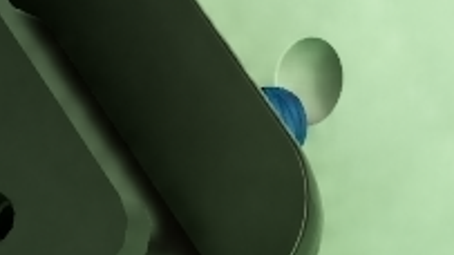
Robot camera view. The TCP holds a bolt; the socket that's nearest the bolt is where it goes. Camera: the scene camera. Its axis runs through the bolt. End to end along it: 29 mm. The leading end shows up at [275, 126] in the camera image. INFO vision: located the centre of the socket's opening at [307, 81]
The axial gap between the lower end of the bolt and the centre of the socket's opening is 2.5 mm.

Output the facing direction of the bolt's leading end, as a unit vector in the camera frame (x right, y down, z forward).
[0.54, -0.03, 0.84]
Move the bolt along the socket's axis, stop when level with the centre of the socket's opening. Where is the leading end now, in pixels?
[291, 128]
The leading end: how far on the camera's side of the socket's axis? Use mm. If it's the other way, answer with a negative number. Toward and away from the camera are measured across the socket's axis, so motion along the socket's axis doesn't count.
-1
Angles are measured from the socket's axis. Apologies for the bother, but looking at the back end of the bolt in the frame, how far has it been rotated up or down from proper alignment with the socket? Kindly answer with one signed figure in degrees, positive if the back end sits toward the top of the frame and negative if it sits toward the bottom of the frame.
-7°
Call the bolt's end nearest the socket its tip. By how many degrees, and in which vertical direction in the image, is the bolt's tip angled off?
7° up
